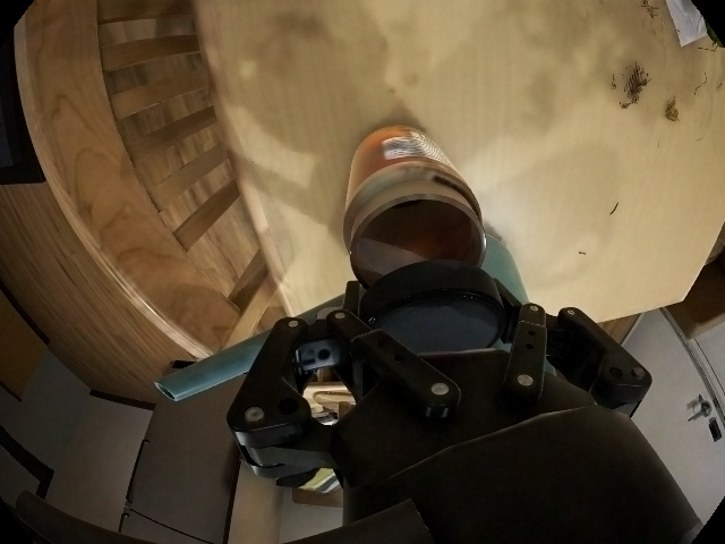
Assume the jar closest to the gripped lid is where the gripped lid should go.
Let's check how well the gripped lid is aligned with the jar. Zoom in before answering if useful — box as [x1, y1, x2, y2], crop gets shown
[280, 140, 590, 450]
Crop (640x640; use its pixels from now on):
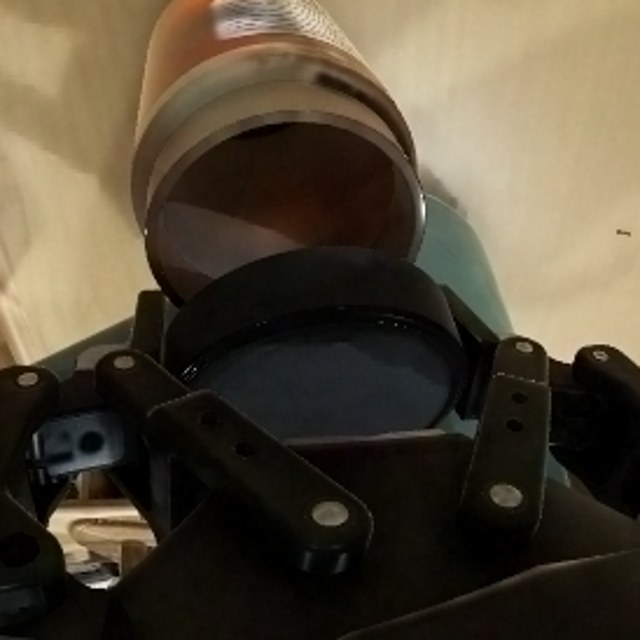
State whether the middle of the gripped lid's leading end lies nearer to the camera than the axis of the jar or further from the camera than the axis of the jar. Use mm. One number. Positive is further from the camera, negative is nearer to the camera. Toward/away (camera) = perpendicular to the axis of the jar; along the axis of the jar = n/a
30
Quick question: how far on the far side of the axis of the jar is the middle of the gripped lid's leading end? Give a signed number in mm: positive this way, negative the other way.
30
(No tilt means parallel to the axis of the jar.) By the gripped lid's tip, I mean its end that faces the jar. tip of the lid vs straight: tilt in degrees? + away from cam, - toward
-5°
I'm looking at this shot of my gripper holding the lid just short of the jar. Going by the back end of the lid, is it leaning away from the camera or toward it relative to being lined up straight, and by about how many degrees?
Away from the camera, 5°
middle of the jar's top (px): (288, 242)
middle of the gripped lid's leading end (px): (308, 354)
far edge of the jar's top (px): (309, 339)
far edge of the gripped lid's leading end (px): (322, 425)
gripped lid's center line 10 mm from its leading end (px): (314, 387)
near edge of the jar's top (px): (258, 112)
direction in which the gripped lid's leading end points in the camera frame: [0.00, -0.70, 0.71]
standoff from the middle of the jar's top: 8 mm
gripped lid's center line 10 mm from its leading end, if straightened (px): (314, 385)
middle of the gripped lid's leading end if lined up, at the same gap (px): (293, 265)
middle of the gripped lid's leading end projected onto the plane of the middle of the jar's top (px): (303, 331)
